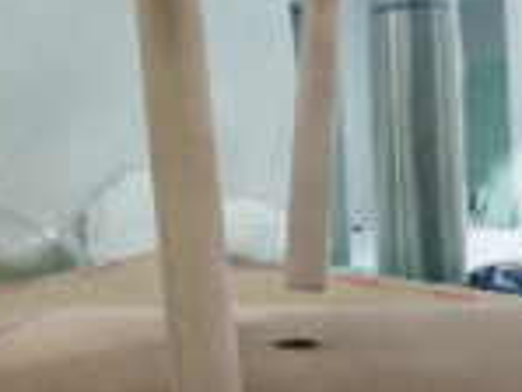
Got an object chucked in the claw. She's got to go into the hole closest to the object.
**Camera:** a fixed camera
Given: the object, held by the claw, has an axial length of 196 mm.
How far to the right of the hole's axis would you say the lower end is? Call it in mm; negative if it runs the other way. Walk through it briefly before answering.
Lower end at (305, 291), hole at (295, 344)
Gap along the axis ≈ 4.7 mm
Pushed straight in, it lands at (307, 337)
Its miss has a component of 12.4 px to the right
Scale that way ≈ 10.04 px/mm
Offset = 12.4 / 10.04 = 1.2 mm
Answer: 1.2
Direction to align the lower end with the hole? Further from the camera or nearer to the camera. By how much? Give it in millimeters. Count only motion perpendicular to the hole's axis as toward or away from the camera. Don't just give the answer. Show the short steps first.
Lower end at (305, 291), hole at (295, 344)
Gap along the axis ≈ 4.7 mm
Pushed straight in, it lands at (307, 337)
Its miss has a component of 6.9 px further from the camera
Scale that way ≈ 2.04 px/mm
Offset = 6.9 / 2.04 = 3.4 mm
Answer: nearer, 3.4 mm
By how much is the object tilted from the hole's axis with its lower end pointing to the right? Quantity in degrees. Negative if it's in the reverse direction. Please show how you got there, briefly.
Lower end at (305, 291)
20 mm back along its center line: (316, 104)
If it were straight, that would be at (298, 96)
The difference has a component of 18.4 px to the right
At about 9.51 px/mm, that's 18.4 / 9.51 = 1.9 mm
Its top leans asin(1.9 / 20) = 5° that way, so its lower end points to the left
Answer: -5
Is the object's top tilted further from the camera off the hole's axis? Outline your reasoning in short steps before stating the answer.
If it were straight, the object would be seen about 82° from end-on
It's seen about 95° from end-on
Its top leans 95 - 82 = 13° further from the camera, so its lower end points nearer to the camera
Answer: yes
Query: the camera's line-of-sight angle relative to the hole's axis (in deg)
78°
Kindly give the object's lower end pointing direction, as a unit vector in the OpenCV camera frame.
[-0.08, 0.97, -0.24]
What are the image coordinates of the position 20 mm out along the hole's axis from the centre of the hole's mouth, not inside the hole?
(287, 140)
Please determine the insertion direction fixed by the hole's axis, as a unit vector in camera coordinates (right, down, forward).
[0.03, 1.00, -0.03]
